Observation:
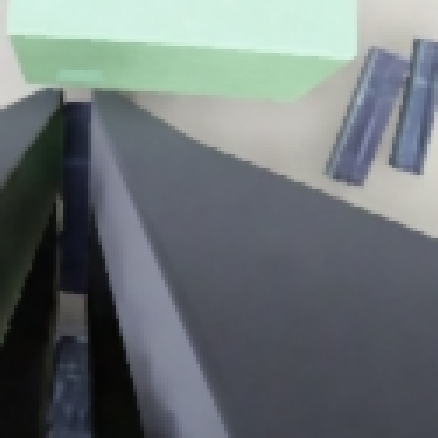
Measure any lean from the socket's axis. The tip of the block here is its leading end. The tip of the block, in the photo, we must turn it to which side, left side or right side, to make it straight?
right
